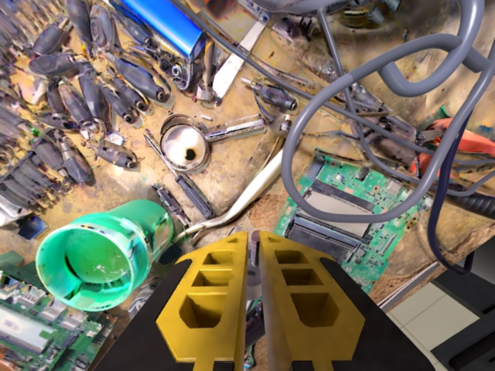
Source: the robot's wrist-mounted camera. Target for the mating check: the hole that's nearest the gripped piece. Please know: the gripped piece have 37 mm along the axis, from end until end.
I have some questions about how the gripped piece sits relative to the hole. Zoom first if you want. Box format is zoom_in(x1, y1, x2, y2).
zoom_in(210, 230, 310, 330)
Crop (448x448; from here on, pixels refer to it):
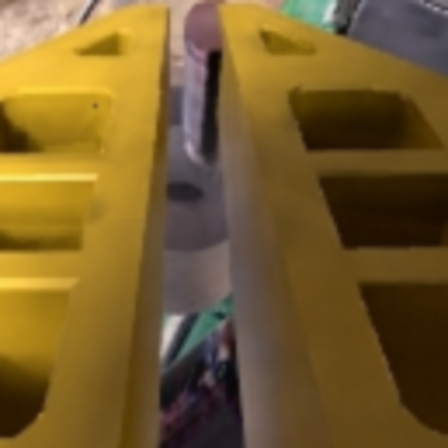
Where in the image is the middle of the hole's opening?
(183, 161)
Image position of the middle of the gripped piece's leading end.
(206, 161)
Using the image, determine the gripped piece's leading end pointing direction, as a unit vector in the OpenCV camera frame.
[0.01, 0.74, 0.67]
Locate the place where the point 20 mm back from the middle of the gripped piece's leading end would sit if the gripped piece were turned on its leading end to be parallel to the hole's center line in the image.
(213, 94)
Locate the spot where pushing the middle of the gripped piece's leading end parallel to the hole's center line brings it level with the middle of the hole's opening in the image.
(204, 181)
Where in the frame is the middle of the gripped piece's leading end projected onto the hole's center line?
(184, 142)
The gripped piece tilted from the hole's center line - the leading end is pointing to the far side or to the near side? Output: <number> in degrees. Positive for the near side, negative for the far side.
0
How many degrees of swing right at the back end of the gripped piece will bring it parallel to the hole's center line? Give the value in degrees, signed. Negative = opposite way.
1
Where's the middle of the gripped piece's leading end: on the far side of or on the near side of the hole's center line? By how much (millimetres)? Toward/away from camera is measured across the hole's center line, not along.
2.5 mm to the near side
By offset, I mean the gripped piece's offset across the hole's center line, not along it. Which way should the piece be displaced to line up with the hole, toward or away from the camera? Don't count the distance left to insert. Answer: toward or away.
away
